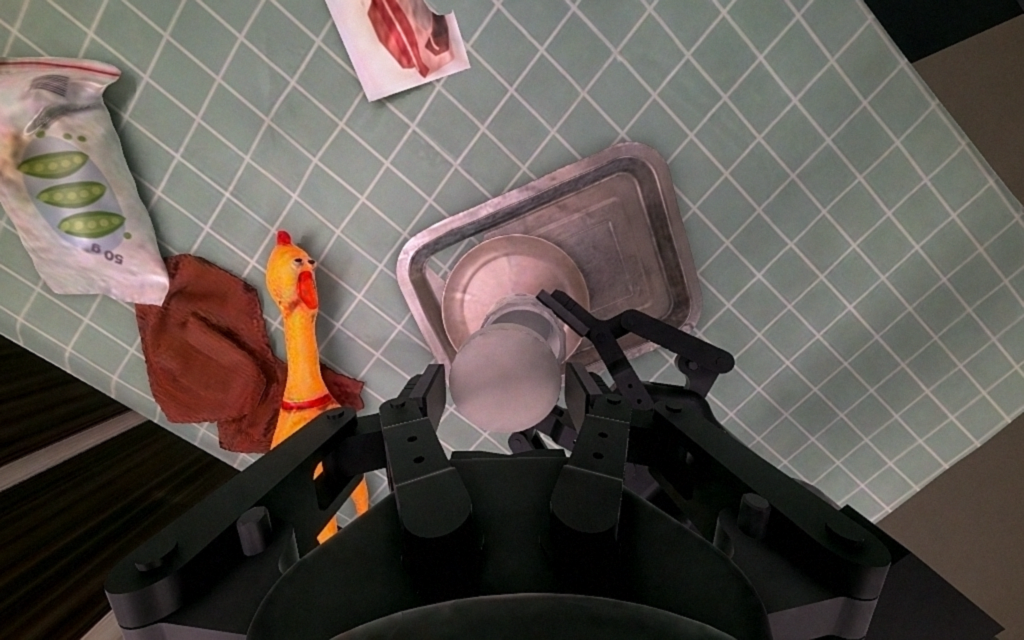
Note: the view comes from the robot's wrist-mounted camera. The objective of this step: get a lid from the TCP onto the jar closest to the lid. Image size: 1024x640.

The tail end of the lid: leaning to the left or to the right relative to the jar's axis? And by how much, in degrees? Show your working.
Leading end at (508,375)
10 mm back along its center line: (509,384)
If it were straight, that would be at (508,384)
The difference has a component of 0.3 px to the right
At about 2.11 px/mm, that's 0.3 / 2.11 = 0.1 mm
Its tail end leans asin(0.1 / 10) = 1° that way, so its leading end points to the left
Answer: right, 1°
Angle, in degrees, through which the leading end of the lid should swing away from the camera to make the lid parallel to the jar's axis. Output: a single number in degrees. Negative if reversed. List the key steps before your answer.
If it were straight, the lid would be seen about 24° from end-on
It's seen about 24° from end-on
Its tail end leans 24 - 24 = 0°
Answer: 0
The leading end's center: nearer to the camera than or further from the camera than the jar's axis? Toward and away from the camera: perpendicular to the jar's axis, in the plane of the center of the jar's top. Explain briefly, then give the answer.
Leading end at (508,375), jar at (521,347)
Gap along the axis ≈ 15.6 mm
Pushed straight on, it lands at (508,364)
Its miss has a component of 16.2 px further from the camera
Scale that way ≈ 1.72 px/mm
Offset = 16.2 / 1.72 = 9.4 mm
Answer: further
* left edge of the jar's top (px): (479,349)
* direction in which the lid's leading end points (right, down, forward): [-0.03, -0.24, 0.97]
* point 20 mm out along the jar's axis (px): (523,360)
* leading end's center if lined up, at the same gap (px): (522,357)
